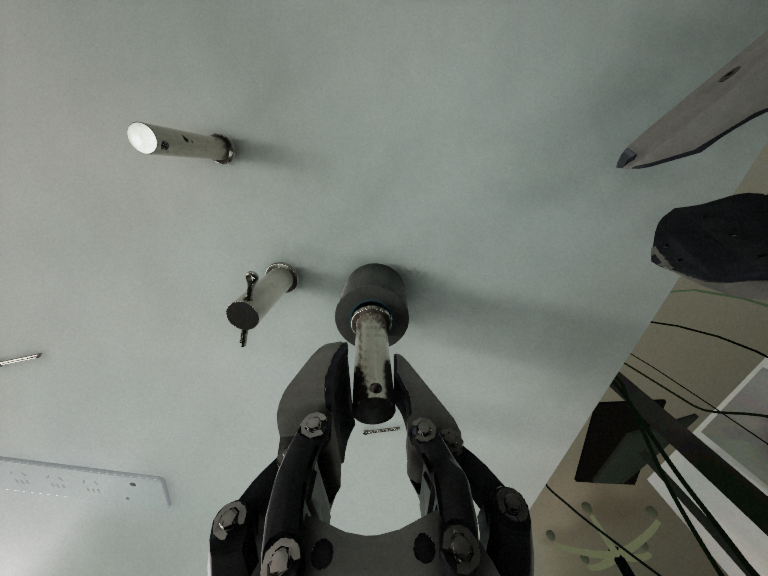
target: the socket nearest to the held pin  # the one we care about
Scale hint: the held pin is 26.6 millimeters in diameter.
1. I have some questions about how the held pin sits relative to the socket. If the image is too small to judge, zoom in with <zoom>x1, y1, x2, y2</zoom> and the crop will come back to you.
<zoom>280, 280, 460, 460</zoom>
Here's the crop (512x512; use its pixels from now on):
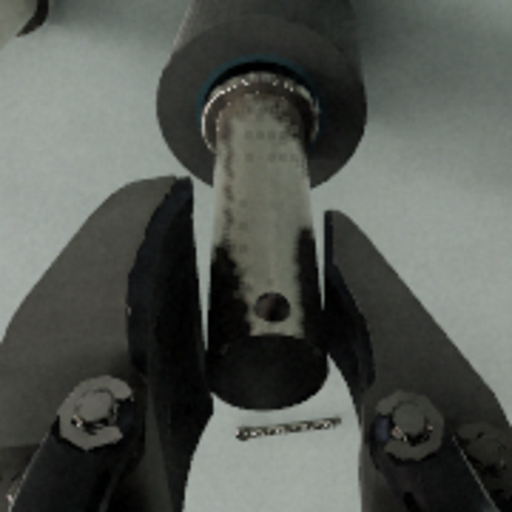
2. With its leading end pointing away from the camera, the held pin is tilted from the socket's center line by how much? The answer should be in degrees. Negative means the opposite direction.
-7
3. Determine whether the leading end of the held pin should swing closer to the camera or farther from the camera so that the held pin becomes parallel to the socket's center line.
Farther
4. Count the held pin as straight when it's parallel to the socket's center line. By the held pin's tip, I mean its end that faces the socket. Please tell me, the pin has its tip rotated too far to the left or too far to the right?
Too far to the left.
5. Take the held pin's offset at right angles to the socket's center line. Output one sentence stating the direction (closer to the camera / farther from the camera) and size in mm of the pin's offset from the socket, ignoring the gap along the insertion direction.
The pin is 2 mm closer to the camera.
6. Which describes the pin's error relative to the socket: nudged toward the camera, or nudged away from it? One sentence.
It's nudged toward the camera.
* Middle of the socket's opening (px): (261, 113)
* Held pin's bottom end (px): (259, 118)
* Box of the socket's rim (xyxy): [203, 61, 319, 162]
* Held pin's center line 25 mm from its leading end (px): (262, 195)
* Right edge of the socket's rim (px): (318, 120)
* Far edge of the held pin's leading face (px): (253, 163)
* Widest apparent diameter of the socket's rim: 116 px
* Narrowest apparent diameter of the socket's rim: 100 px
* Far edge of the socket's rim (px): (254, 161)
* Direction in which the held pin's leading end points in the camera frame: [-0.06, -0.51, 0.86]
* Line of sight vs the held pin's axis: 38 deg
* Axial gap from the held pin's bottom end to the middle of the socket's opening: 6 mm
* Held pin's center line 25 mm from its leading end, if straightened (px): (251, 183)
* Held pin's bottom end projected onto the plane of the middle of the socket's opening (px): (261, 106)
